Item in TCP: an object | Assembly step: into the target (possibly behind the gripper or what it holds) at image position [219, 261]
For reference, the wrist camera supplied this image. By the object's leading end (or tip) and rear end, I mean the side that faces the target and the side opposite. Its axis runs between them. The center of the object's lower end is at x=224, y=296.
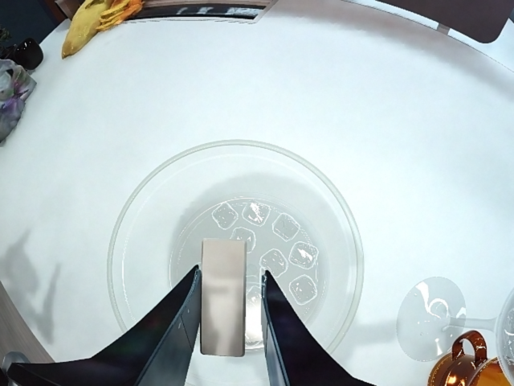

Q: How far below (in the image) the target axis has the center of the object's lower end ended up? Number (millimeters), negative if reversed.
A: 18

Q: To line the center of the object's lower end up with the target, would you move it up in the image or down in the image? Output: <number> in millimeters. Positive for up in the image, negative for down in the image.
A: 18

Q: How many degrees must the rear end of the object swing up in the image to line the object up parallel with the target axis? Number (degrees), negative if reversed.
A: 7

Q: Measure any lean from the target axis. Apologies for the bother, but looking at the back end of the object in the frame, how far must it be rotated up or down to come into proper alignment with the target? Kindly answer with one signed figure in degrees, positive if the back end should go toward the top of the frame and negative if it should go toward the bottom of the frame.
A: +7°

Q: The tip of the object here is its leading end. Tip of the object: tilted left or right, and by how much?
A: Left by 8°

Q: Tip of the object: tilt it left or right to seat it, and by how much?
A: Right by 8°

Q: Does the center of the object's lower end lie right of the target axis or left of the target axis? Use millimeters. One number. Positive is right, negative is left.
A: 8

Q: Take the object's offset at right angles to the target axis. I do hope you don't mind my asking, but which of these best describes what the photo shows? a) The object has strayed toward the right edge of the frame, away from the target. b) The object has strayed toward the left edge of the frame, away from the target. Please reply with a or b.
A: a
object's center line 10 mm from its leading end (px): x=222, y=299
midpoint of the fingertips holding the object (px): x=224, y=277
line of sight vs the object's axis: 10°
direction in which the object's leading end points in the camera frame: [-0.02, 0.27, 0.96]
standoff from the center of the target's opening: 17 mm
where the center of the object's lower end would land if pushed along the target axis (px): x=232, y=296
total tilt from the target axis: 11°
